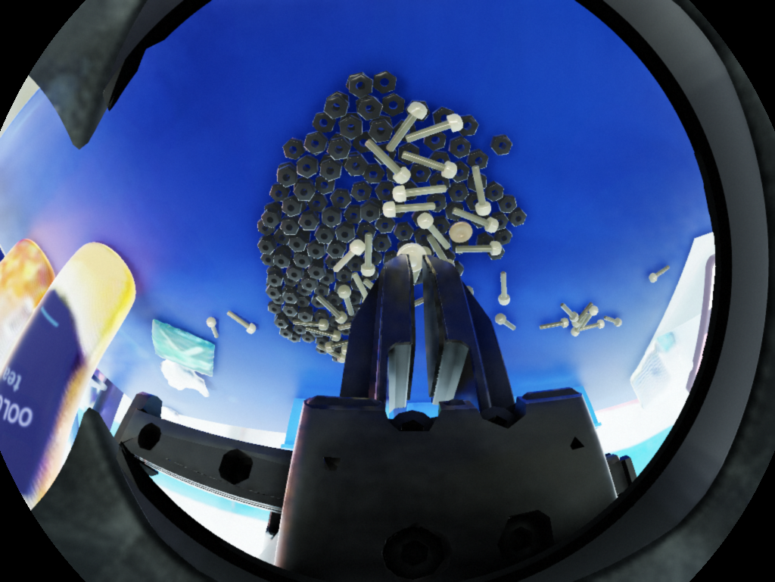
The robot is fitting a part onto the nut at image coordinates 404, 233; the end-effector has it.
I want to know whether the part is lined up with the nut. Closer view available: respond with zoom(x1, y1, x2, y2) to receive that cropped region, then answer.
zoom(360, 190, 460, 290)
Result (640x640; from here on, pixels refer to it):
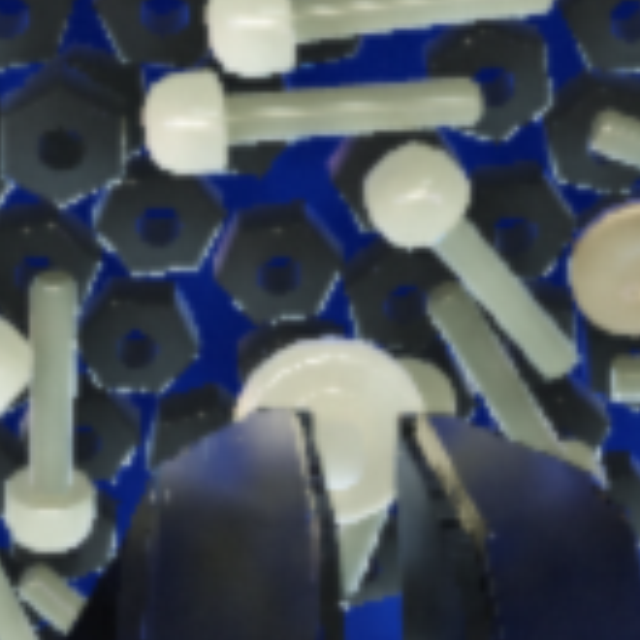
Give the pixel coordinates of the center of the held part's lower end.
[329, 426]
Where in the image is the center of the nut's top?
[280, 276]
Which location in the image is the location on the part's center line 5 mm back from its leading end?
[334, 460]
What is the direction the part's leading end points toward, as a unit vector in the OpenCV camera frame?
[0.01, -0.50, 0.87]
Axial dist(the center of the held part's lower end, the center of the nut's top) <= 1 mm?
no
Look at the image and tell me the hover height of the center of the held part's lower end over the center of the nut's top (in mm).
12.7 mm
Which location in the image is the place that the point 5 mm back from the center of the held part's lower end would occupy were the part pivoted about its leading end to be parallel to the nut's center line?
[335, 476]
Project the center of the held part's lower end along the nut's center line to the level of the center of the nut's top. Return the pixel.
[314, 314]
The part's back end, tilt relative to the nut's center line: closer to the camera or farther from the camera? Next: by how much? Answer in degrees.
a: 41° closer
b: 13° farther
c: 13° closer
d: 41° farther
c
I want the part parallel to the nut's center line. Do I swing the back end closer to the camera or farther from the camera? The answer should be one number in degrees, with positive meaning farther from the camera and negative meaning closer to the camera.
13
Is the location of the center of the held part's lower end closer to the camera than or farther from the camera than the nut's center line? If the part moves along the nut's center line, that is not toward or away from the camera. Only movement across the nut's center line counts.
farther
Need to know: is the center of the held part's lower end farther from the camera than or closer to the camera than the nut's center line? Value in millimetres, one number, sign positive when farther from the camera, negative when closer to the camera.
3.3
